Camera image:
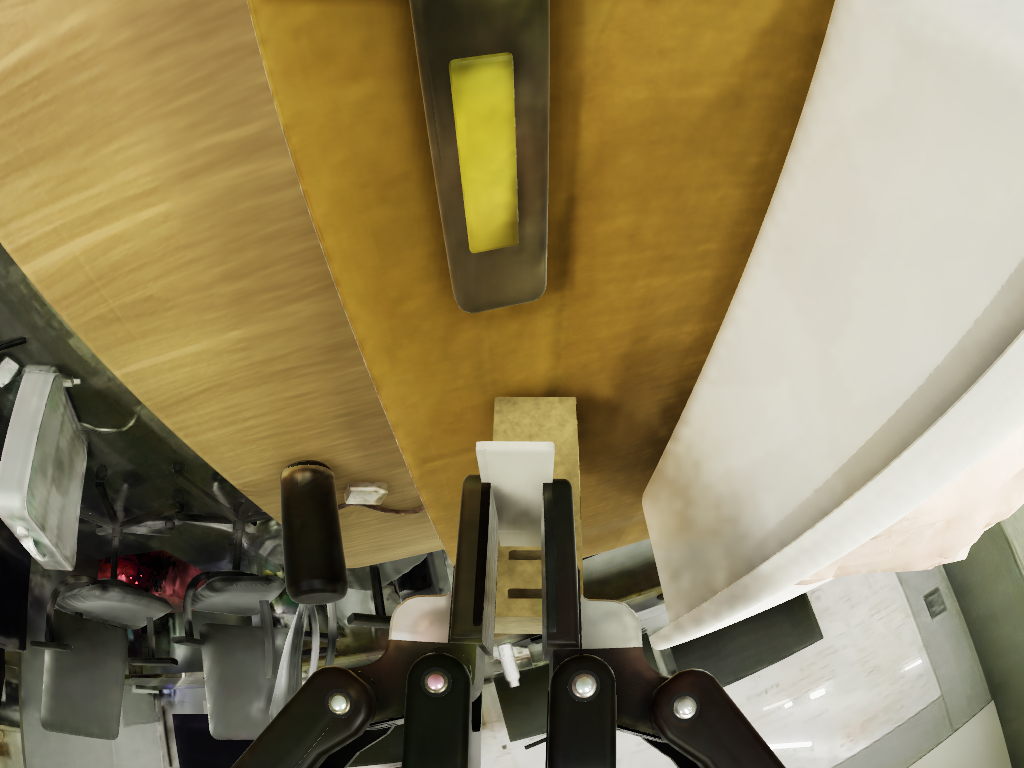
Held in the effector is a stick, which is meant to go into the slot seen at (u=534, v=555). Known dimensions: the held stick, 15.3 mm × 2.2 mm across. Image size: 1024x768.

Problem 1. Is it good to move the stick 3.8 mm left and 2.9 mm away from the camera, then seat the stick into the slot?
No. That move goes the wrong way. Swing the stick's tail end 3 degrees toward the camera, pivoting on its leading end. Shift the stick 3.8 mm right and 2.9 mm away from the camera. Then slide it straight in.

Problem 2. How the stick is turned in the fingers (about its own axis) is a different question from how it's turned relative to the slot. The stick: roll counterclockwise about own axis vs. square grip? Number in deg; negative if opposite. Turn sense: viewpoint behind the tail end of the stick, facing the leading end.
0

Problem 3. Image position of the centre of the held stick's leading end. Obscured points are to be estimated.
[521, 544]

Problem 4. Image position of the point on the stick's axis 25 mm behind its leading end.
[519, 509]

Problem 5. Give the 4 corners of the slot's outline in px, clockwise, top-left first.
[508, 550], [559, 550], [559, 560], [508, 559]

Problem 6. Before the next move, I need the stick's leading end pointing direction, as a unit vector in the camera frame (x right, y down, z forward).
[0.03, 0.61, 0.80]

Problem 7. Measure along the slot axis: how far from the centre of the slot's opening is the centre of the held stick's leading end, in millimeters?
21.7 mm

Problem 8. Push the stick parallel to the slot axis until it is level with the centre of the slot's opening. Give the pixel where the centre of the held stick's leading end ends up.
[522, 563]
